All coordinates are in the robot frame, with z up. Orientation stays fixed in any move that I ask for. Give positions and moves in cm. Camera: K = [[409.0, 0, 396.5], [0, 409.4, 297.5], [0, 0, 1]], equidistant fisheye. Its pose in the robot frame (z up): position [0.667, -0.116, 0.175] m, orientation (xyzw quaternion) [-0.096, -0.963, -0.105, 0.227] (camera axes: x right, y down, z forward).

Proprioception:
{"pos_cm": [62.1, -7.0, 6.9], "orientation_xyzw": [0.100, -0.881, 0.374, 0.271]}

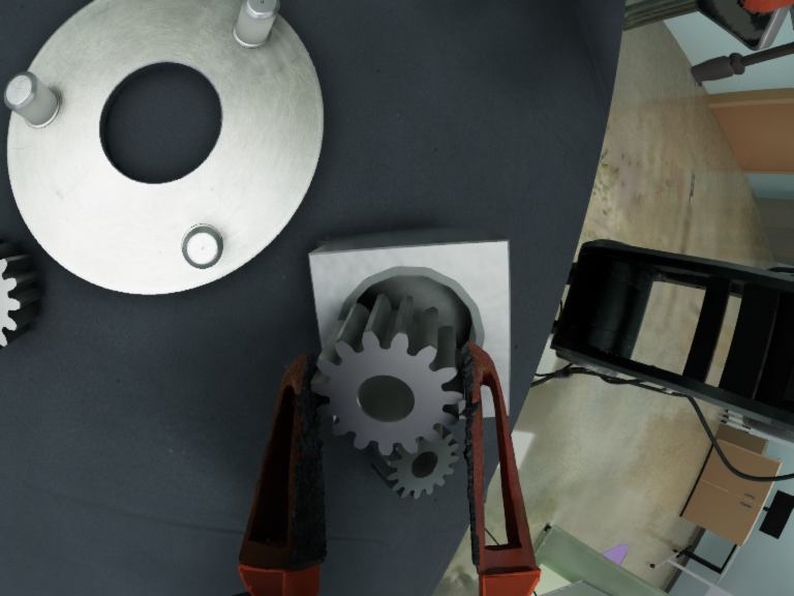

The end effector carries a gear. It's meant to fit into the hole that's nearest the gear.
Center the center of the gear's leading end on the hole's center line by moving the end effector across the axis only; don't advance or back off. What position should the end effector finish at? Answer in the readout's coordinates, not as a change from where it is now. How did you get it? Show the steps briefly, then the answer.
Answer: Now at [62.1, -7.0, 6.9]
Move by [-0.4, -0.3, 0.3]
x: 62.1 - 0.4 = 61.7
y: -7.0 - 0.3 = -7.3
z: 6.9 + 0.3 = 7.2
So: [61.7, -7.3, 7.2]

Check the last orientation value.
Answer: [0.100, -0.881, 0.374, 0.271]
